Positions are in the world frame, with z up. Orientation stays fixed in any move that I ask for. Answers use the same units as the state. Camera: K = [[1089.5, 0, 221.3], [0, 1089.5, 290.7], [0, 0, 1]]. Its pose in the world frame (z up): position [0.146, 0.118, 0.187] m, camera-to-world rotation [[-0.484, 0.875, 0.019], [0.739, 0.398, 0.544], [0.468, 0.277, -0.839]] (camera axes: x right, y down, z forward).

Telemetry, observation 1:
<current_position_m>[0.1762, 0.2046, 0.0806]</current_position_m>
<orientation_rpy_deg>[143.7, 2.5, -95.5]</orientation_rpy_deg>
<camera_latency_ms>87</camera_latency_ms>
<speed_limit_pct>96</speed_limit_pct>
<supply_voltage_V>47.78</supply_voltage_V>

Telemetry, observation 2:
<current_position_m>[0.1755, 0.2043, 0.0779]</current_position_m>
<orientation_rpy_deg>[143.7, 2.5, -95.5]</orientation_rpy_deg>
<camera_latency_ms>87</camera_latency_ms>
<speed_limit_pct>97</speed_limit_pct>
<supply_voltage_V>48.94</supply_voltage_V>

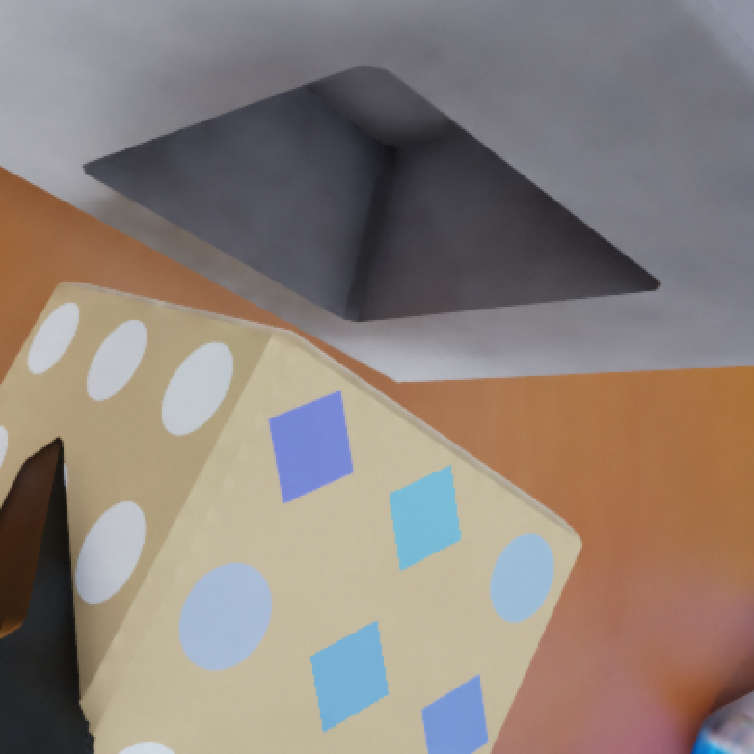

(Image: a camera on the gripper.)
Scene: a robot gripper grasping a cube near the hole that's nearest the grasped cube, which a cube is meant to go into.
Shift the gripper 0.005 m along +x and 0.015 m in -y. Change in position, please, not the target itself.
[0.0050, -0.0150, 0.0000]
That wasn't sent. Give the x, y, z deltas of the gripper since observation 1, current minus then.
[-0.0007, -0.0003, -0.0027]
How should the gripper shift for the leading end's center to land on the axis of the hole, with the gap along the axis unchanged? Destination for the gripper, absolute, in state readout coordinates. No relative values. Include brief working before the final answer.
Now at [0.1755, 0.2043, 0.0779]
Move by [-0.0023, -0.0037, 0.0051]
x: 0.1755 - 0.0023 = 0.1732
y: 0.2043 - 0.0037 = 0.2006
z: 0.0779 + 0.0051 = 0.0830
=> [0.1732, 0.2006, 0.0830]
